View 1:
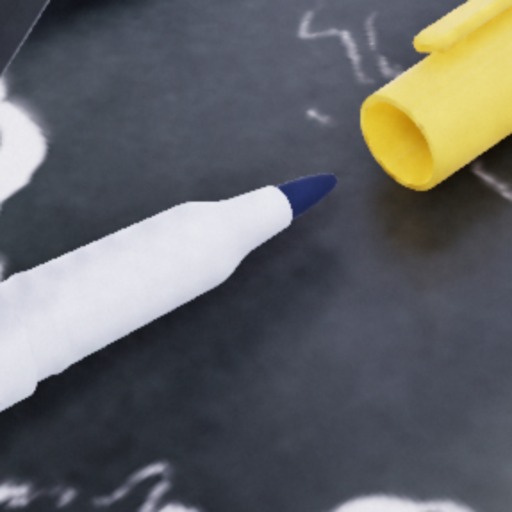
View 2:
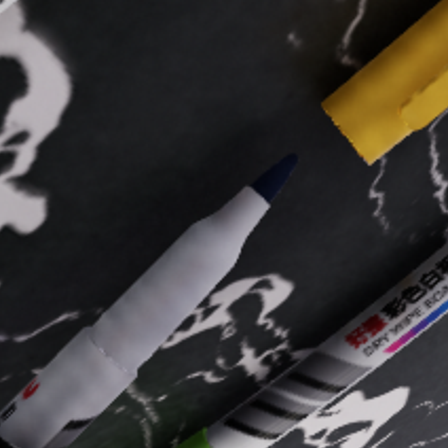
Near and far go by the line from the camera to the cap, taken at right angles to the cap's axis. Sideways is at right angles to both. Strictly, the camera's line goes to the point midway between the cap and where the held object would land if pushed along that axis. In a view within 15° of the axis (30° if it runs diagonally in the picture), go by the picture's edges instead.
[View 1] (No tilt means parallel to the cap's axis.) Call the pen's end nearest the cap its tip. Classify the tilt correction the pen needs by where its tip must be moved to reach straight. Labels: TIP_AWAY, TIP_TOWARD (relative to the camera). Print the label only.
TIP_TOWARD

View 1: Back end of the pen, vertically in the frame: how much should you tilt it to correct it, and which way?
7°, down

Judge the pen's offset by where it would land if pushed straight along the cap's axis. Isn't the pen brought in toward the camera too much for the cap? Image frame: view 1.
No

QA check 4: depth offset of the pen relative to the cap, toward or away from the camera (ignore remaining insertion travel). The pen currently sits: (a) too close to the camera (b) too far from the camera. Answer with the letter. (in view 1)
b

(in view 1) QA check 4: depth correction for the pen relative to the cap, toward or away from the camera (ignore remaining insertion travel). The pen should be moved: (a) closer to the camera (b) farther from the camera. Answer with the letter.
a
